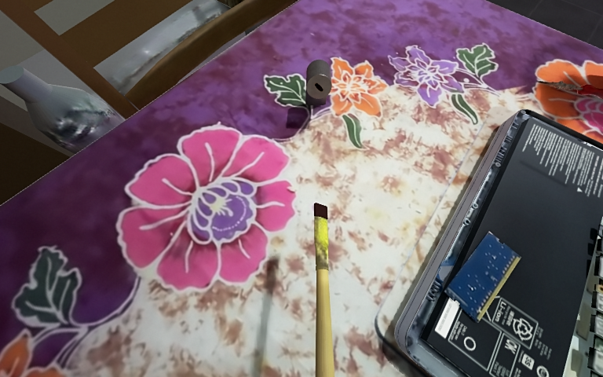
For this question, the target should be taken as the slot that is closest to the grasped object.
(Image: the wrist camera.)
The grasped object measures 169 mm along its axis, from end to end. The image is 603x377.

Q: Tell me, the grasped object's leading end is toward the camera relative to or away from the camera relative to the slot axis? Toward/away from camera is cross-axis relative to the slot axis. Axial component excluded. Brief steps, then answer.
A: Leading end at [320, 204], slot at [319, 87]
Gap along the axis ≈ 138.9 mm
Pushed straight in, it lands at [316, 84]
Its miss has a component of 2.9 px toward the camera
Scale that way ≈ 0.93 px/mm
Offset = 2.9 / 0.93 = 3.1 mm
=> Toward
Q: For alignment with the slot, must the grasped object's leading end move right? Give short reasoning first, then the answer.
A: Leading end at [320, 204], slot at [319, 87]
Gap along the axis ≈ 138.9 mm
Pushed straight in, it lands at [316, 84]
Its miss has a component of 2.0 px left
Scale that way ≈ 0.98 px/mm
Offset = 2.0 / 0.98 = 2.0 mm
=> Yes
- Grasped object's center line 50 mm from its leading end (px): [322, 288]
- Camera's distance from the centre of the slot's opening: 24.0 cm
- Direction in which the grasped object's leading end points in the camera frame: [0.03, -0.83, 0.55]
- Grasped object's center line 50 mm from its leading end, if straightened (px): [323, 288]
